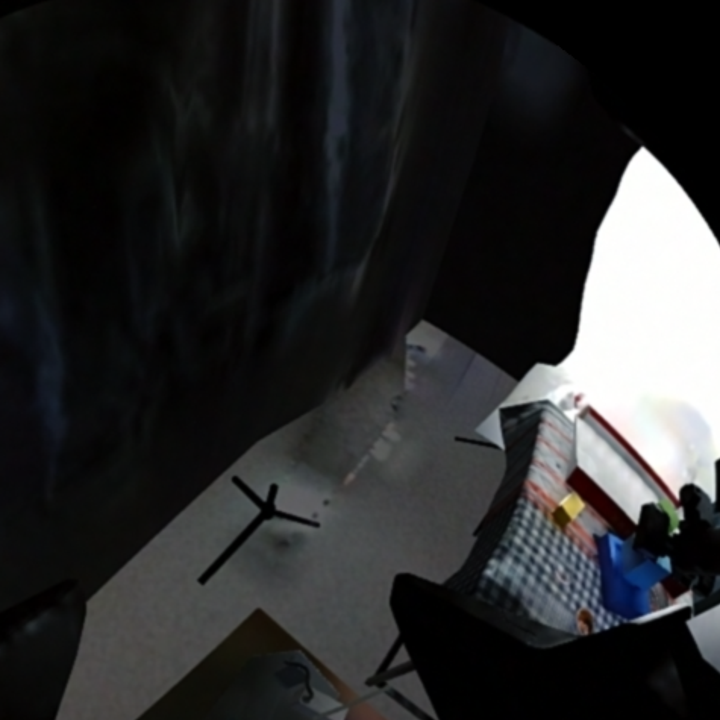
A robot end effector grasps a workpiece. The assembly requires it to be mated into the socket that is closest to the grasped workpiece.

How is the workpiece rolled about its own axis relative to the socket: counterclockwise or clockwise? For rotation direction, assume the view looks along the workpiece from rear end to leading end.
Clockwise

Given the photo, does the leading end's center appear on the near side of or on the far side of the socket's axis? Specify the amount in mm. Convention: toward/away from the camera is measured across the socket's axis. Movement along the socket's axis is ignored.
Hard to tell from this view: somewhere between 7.0 mm to the near side and 16.0 mm to the far side. I'd look again from closer, or from another side.
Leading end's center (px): (633, 567)
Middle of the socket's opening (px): (627, 565)
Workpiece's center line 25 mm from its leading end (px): (643, 559)
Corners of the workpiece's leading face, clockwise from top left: (620, 544), (641, 559), (645, 591), (623, 577)
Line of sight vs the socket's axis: 62°

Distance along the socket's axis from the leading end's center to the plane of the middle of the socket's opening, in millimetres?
Can't tell exactly from this far: roughly 0 to 21 mm. A closer look would help.
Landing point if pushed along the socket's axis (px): (629, 570)
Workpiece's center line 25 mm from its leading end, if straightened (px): (644, 560)
